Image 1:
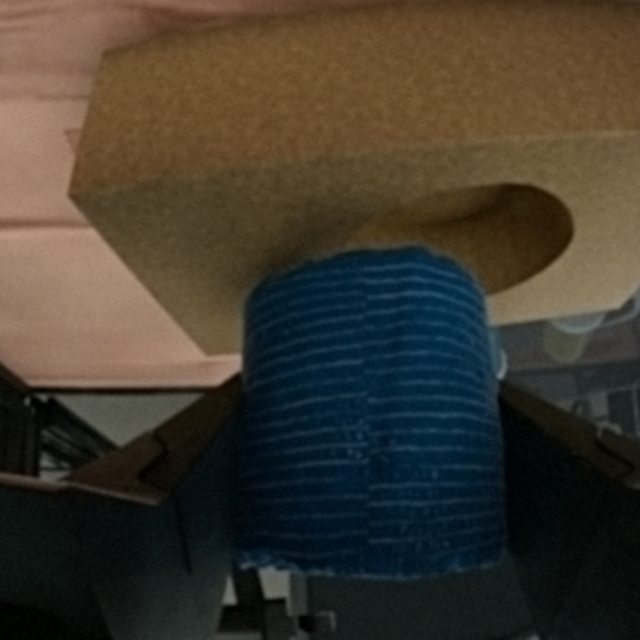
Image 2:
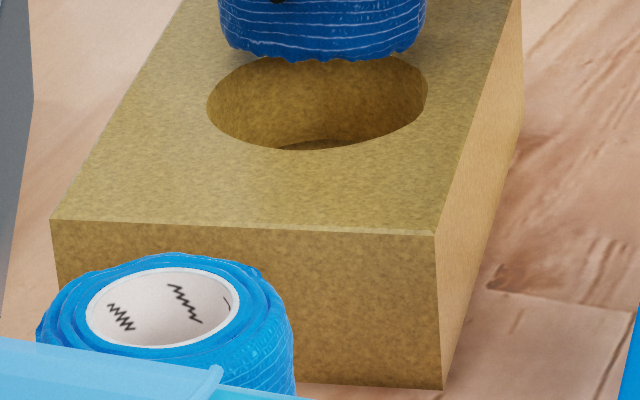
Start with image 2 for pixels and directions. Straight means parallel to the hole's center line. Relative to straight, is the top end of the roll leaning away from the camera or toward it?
It leans 4 degrees away from the camera.
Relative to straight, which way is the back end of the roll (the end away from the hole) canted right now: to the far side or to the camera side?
Far side
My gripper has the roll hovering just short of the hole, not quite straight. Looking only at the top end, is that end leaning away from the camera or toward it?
Away from the camera.
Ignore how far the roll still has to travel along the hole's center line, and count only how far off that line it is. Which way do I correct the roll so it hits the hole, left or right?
left
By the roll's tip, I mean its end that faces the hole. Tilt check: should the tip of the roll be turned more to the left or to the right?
right
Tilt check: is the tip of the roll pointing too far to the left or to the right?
left
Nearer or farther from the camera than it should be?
farther
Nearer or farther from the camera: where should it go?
nearer
